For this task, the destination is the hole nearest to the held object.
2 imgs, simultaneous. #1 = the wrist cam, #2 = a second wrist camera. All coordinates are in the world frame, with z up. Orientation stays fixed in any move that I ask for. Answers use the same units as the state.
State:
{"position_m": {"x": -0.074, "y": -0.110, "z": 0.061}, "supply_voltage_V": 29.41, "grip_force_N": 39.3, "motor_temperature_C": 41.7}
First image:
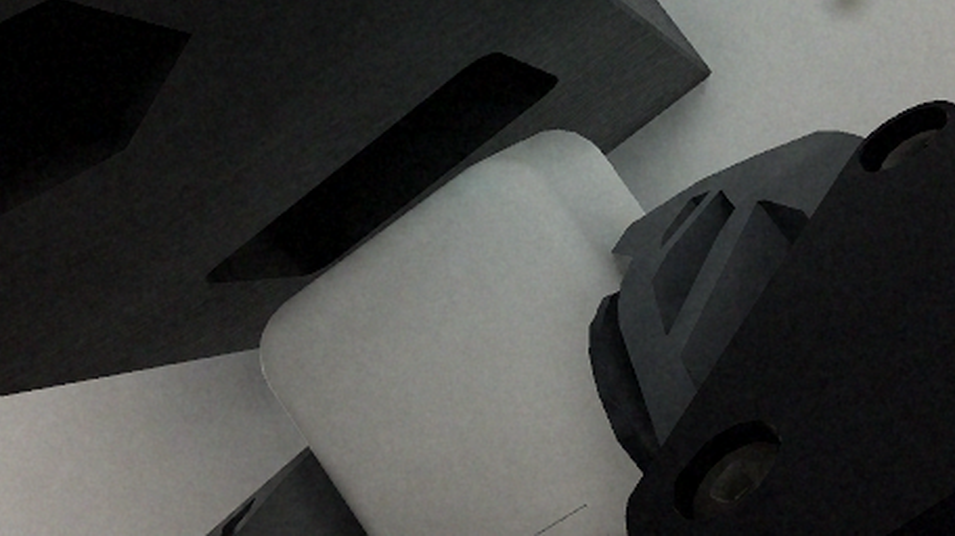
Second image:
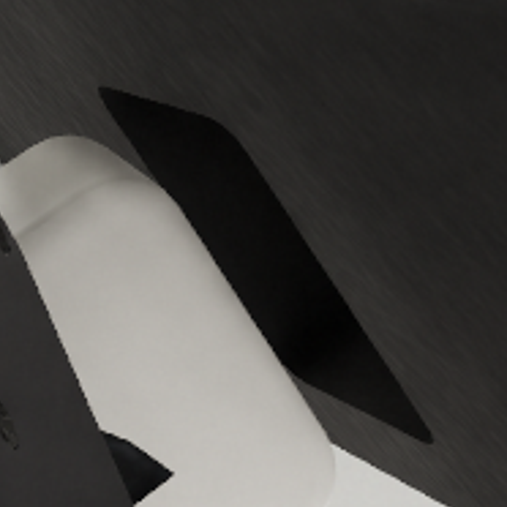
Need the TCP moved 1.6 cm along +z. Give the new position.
{"x": -0.074, "y": -0.110, "z": 0.077}
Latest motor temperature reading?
41.7 C
